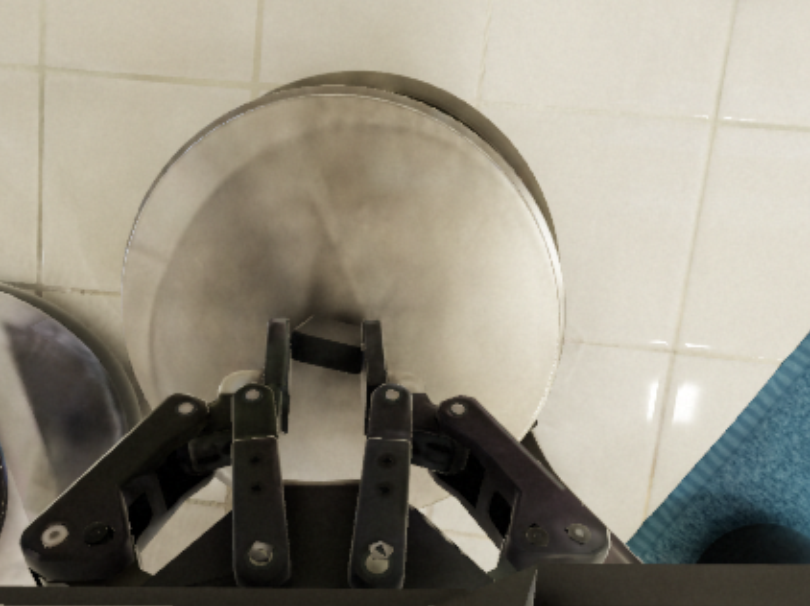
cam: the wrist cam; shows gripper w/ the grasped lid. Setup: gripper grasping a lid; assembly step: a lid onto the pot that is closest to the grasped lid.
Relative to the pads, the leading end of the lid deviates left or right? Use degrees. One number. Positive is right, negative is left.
7

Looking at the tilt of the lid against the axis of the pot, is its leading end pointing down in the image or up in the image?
up

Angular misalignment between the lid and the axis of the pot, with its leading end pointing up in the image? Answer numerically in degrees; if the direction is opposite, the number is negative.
10

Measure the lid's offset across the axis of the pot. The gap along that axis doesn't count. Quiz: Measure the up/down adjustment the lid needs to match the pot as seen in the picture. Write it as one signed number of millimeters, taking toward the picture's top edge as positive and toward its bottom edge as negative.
+14.5 mm

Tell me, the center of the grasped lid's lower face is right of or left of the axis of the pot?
left

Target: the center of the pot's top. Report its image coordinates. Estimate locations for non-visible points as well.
(352, 288)

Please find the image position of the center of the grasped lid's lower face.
(338, 326)

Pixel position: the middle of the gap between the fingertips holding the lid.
(325, 340)

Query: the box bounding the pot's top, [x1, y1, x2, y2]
[155, 71, 560, 485]

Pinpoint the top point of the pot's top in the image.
(352, 70)

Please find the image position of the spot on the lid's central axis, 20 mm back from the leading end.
(332, 339)

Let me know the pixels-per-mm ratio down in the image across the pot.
2.4

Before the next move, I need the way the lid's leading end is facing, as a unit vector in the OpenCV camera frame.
[0.07, -0.32, 0.95]

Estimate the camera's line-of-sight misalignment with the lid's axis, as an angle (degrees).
16

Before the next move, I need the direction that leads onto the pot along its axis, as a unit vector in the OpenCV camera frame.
[0.08, -0.15, 0.99]

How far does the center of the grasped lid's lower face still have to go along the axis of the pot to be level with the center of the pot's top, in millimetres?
Can't tell exactly from nearly end-on: roughly 14 to 41 mm. A look from the side would help.

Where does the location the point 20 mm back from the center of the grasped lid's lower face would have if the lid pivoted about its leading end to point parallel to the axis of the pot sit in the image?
(332, 330)

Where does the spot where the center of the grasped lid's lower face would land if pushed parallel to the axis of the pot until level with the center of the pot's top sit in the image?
(343, 322)
